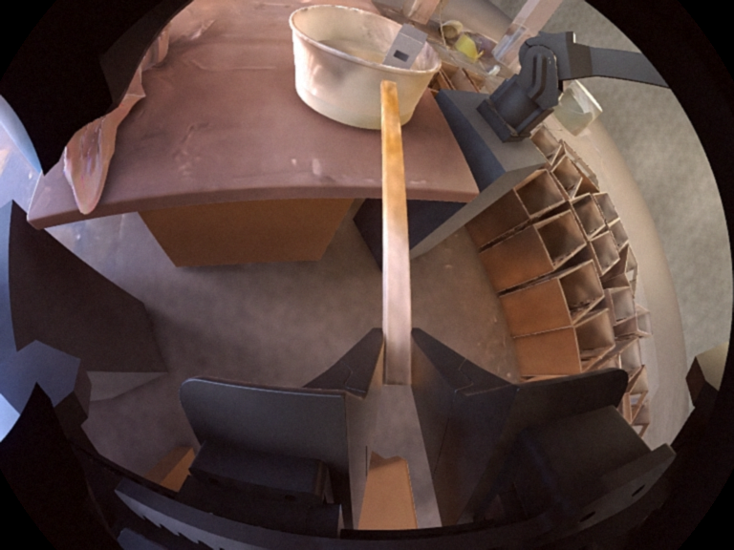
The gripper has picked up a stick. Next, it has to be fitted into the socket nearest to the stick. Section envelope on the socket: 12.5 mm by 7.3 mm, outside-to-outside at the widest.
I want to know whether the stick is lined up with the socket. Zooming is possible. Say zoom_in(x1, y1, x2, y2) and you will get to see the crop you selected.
zoom_in(340, 20, 450, 130)
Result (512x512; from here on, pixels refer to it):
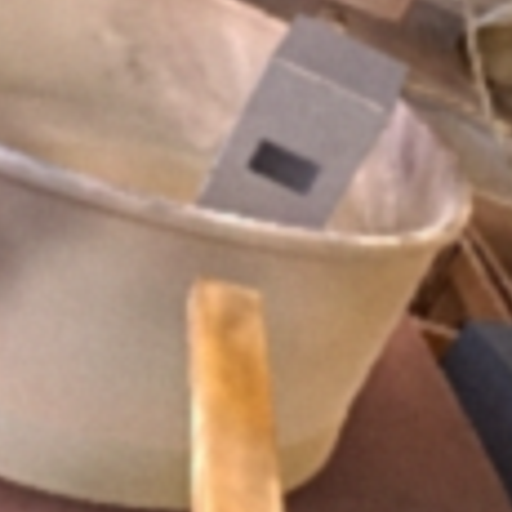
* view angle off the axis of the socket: 22°

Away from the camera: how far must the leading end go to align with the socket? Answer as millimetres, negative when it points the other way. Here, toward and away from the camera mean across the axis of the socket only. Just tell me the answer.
0
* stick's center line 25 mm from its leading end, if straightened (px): (189, 372)
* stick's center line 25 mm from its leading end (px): (230, 383)
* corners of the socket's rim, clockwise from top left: (260, 137), (324, 167), (306, 197), (244, 168)
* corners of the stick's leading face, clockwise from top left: (197, 272), (263, 291), (251, 317), (186, 299)
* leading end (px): (224, 295)

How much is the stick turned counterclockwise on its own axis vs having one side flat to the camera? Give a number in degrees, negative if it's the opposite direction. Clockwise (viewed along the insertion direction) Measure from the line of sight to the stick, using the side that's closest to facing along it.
-23
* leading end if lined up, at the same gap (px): (223, 294)
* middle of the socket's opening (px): (284, 167)
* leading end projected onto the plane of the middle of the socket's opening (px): (285, 167)

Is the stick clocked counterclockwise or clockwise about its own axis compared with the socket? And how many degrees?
4° counterclockwise
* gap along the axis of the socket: 58 mm

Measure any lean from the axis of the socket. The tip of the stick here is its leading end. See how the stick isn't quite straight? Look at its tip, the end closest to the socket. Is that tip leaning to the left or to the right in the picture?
Left
